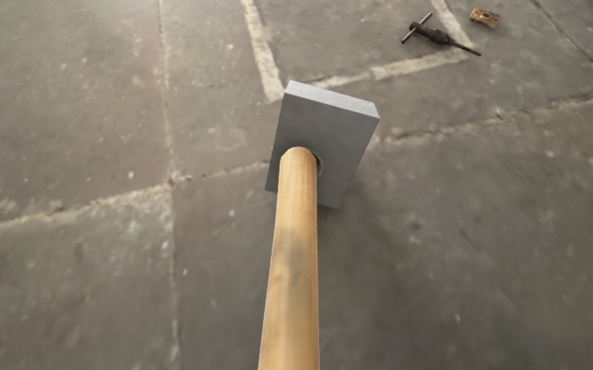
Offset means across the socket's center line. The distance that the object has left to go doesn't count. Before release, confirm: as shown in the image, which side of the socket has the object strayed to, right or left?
Left

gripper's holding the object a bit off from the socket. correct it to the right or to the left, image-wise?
to the right

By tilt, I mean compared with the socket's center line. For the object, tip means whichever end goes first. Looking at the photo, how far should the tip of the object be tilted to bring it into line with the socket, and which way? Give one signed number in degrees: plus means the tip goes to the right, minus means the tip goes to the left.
8°

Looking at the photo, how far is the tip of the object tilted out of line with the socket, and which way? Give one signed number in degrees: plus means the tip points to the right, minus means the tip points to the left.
-8°

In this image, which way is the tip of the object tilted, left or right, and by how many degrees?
Left, 8 degrees

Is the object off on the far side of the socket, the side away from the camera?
No

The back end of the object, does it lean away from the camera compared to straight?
Yes

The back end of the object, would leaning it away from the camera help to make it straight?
No

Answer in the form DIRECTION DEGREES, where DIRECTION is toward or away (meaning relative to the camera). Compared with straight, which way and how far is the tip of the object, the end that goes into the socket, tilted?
toward 10
